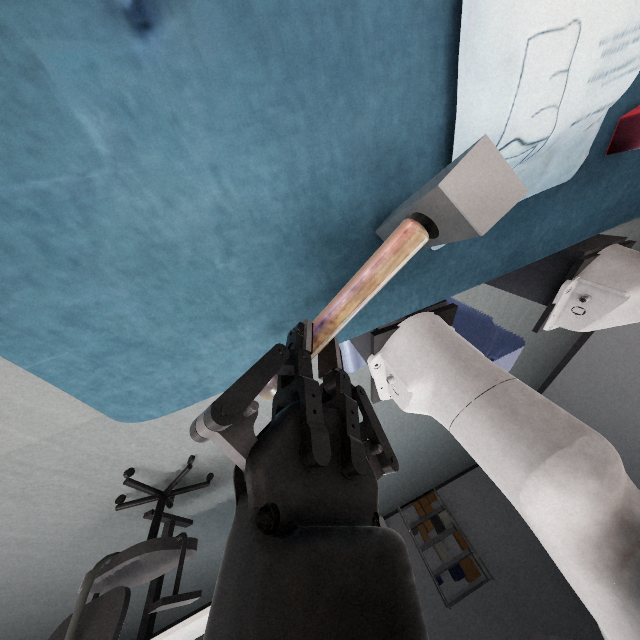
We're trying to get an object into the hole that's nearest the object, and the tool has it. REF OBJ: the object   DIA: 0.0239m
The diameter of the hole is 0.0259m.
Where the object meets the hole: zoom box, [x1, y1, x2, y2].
[360, 190, 480, 310]
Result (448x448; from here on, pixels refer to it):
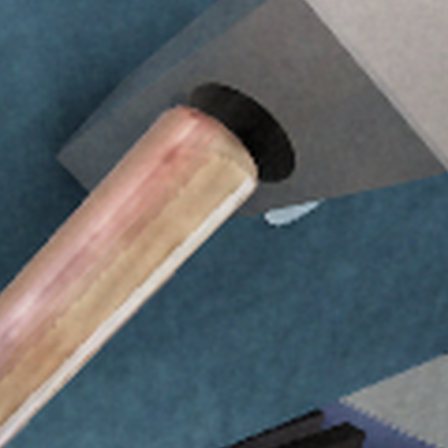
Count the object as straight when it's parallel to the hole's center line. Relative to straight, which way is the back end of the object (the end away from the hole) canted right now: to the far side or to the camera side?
Far side
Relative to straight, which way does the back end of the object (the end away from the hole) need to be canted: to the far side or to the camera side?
Camera side
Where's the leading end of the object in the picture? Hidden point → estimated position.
(214, 144)
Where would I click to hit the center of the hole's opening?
(239, 134)
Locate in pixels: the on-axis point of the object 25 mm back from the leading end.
(121, 243)
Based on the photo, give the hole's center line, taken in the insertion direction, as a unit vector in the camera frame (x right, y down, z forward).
[0.67, -0.71, -0.19]
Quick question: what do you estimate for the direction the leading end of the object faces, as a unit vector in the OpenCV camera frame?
[0.65, -0.71, -0.28]
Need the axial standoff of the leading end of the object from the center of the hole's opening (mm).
4.7
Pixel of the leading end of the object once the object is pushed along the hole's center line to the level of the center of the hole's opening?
(232, 125)
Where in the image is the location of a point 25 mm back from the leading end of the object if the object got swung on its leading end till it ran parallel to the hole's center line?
(122, 240)
